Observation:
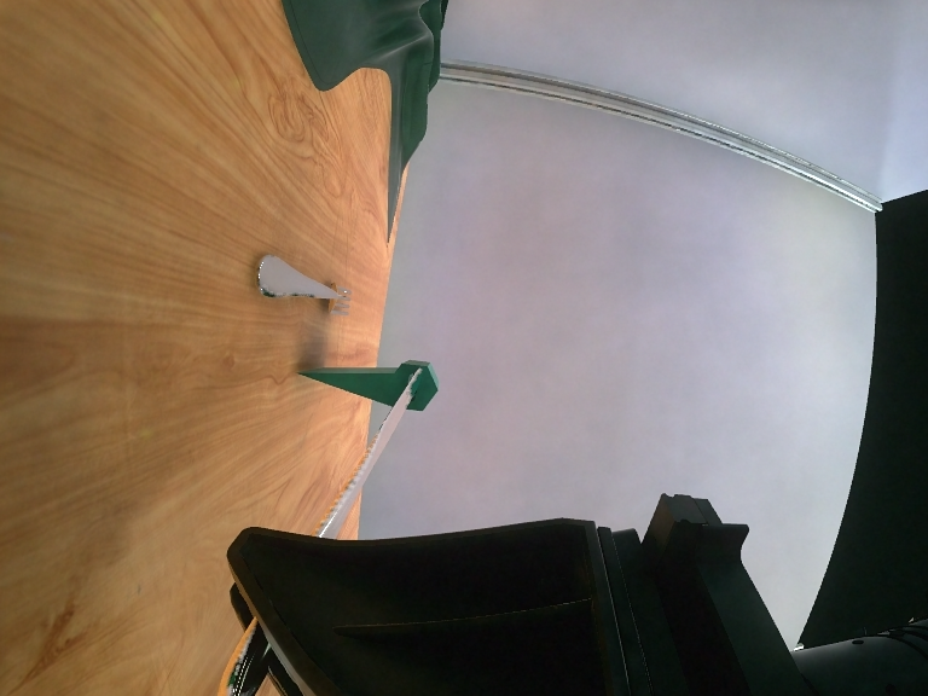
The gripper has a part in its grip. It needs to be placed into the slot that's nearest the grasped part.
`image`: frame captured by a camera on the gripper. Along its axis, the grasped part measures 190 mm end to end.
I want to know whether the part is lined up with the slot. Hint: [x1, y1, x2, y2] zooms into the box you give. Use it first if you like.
[360, 310, 490, 440]
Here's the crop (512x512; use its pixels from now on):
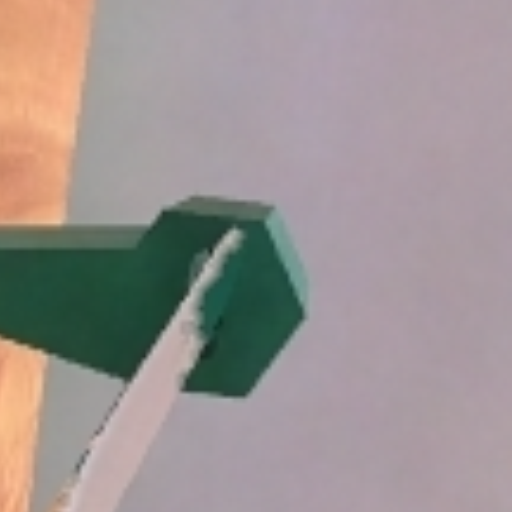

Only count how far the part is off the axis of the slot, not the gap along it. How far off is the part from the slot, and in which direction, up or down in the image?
8.6 mm up

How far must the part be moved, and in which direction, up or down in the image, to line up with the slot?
8.6 mm down

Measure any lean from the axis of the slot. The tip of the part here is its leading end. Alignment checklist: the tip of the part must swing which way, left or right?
left

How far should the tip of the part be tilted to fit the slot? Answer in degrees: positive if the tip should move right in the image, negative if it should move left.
-9.5°

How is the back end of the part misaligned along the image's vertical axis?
Tilted down

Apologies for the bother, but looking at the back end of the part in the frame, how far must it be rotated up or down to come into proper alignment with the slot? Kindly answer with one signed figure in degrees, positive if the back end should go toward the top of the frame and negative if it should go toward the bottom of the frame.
+16.5°
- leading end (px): (242, 241)
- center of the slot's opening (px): (204, 305)
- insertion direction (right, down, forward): [-0.05, 0.00, 1.00]
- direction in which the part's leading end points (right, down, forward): [0.12, -0.29, 0.95]

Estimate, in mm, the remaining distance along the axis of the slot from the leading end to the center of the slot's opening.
Hard to tell from nearly end-on: about 0 to 18 mm. A look from the side would help.
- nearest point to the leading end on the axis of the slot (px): (203, 306)
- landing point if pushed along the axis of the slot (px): (243, 240)
